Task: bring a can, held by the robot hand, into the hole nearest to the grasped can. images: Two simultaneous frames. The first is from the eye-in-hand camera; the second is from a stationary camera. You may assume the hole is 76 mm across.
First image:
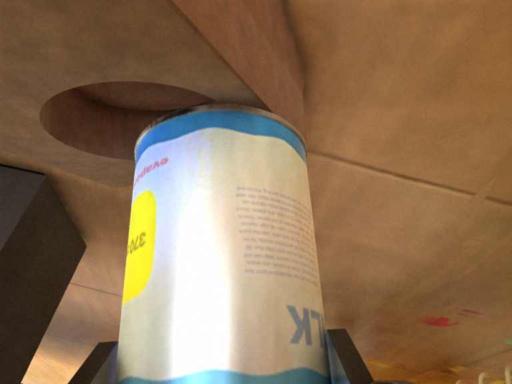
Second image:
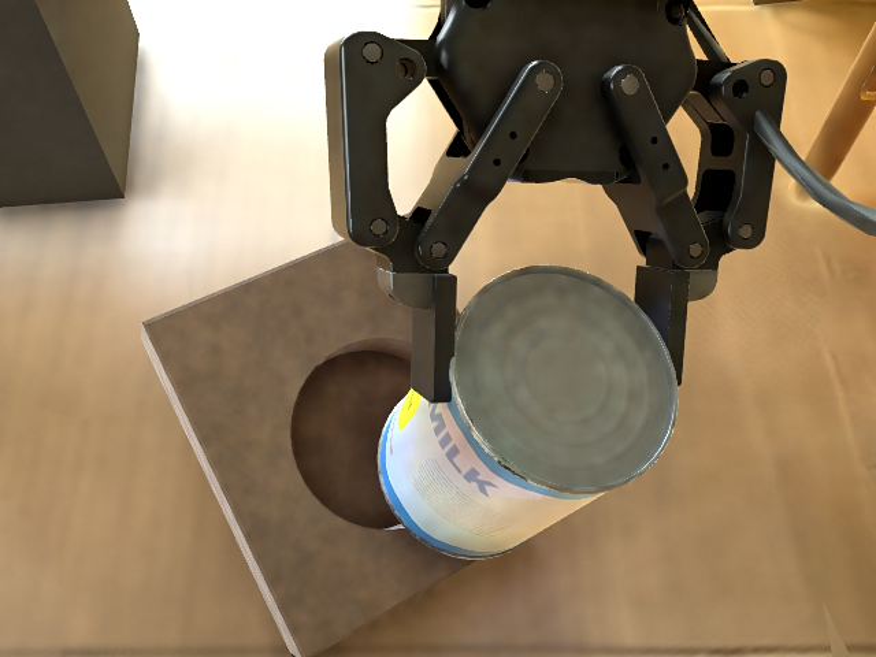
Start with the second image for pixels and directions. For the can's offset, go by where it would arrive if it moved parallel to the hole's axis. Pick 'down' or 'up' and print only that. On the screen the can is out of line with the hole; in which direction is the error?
down
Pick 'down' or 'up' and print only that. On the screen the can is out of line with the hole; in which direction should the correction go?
up
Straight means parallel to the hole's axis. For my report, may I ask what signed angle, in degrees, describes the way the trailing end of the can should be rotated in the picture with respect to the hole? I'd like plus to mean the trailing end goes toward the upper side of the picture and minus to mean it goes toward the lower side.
-11.6°
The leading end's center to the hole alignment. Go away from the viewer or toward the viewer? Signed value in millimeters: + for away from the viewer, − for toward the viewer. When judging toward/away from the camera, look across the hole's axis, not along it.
-25.9
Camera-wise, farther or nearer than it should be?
Farther
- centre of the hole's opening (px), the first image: [143, 129]
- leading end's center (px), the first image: [222, 157]
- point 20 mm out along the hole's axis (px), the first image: [143, 176]
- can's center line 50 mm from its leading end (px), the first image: [223, 267]
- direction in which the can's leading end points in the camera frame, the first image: [-0.05, -0.89, 0.45]
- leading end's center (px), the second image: [468, 465]
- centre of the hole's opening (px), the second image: [386, 431]
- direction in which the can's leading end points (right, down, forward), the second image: [-0.27, 0.41, 0.87]
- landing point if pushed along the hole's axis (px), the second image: [461, 466]
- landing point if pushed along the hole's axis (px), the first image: [221, 140]
